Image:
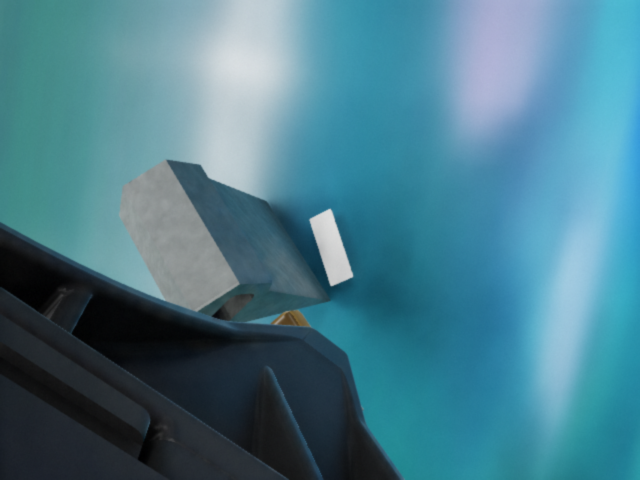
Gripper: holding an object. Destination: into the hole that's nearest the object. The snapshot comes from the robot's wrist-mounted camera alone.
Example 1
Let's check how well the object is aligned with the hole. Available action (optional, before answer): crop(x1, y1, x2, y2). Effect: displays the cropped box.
crop(160, 190, 340, 370)
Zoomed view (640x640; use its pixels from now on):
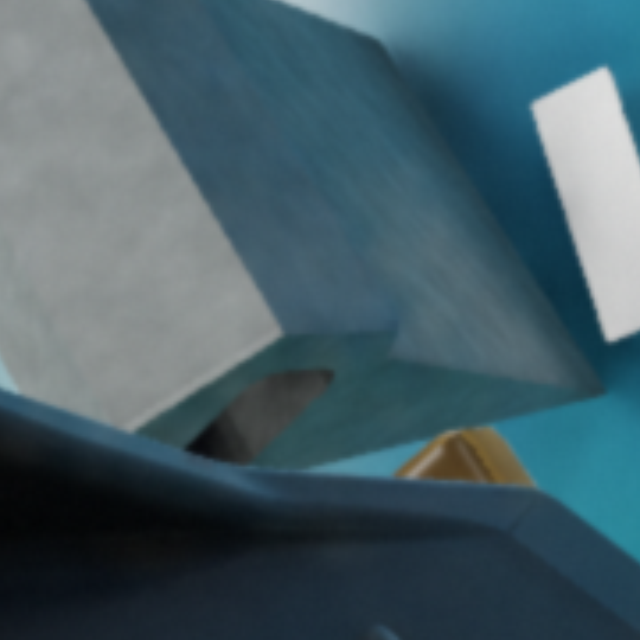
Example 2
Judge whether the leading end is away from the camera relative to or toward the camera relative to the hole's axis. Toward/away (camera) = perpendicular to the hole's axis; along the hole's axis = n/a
toward
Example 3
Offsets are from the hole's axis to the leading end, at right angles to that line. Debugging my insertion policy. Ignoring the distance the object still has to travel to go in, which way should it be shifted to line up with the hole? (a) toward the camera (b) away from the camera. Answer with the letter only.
b
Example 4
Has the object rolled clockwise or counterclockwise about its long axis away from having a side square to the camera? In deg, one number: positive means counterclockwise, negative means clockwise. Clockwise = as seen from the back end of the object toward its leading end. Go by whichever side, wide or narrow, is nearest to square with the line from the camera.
+26
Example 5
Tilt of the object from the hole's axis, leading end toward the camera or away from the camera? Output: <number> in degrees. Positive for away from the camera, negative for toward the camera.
-4
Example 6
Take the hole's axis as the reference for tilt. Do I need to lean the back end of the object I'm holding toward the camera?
Yes.
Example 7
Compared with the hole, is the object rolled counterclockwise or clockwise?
clockwise
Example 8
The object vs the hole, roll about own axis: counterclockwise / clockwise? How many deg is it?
6° clockwise
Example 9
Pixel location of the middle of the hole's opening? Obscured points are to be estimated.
(247, 426)
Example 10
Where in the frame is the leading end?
(421, 462)
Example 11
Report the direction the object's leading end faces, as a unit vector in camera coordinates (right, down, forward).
[-0.55, -0.78, 0.30]
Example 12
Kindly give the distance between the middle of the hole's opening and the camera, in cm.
17.7 cm
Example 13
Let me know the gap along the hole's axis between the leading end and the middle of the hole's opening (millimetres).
9.3
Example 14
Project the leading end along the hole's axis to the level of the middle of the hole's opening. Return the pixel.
(351, 348)
